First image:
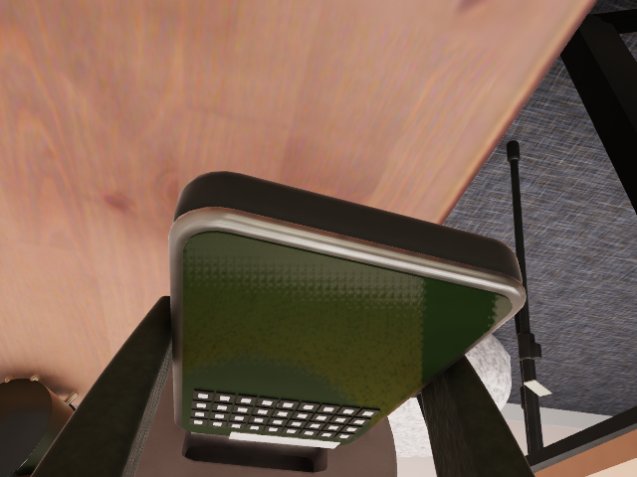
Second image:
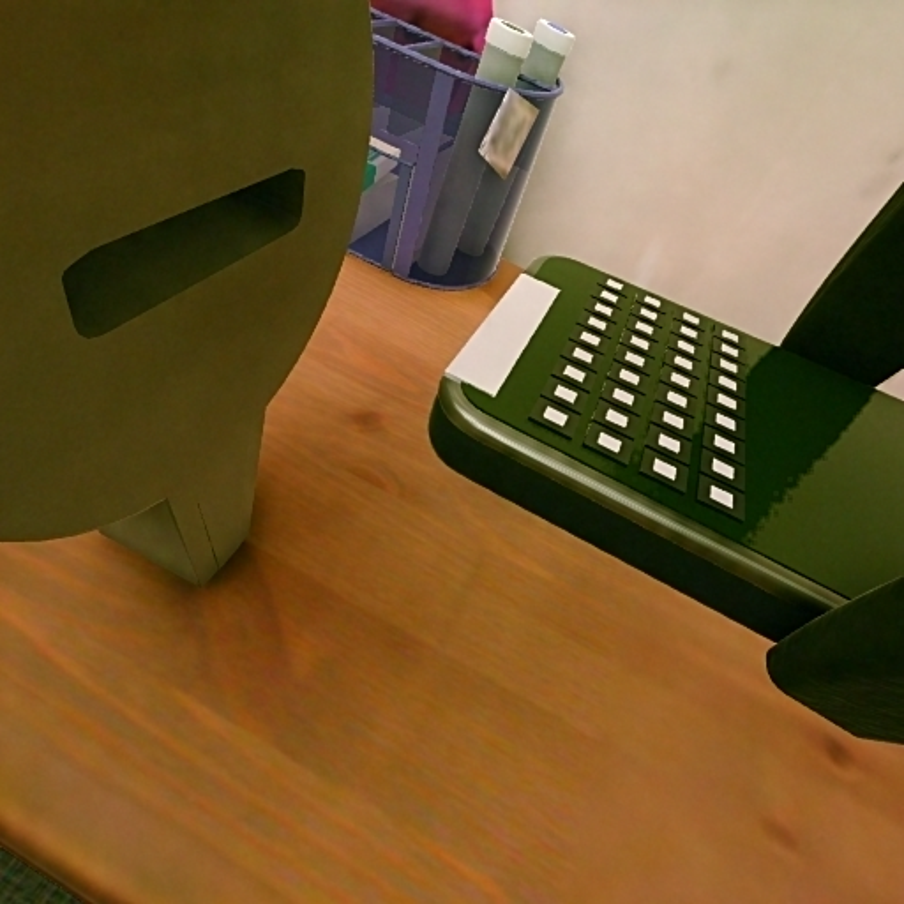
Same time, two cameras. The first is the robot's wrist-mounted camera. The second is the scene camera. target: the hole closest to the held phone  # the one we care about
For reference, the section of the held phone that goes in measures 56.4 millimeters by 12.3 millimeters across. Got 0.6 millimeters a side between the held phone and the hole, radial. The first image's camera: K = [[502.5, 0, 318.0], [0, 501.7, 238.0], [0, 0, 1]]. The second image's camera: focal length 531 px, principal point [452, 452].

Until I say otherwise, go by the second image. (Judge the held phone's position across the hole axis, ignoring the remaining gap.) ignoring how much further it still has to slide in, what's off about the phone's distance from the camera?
it's too close

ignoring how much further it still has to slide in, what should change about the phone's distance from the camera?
make it farther

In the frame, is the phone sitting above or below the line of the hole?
Above

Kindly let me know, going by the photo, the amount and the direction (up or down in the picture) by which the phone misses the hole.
Up, 6.1 mm
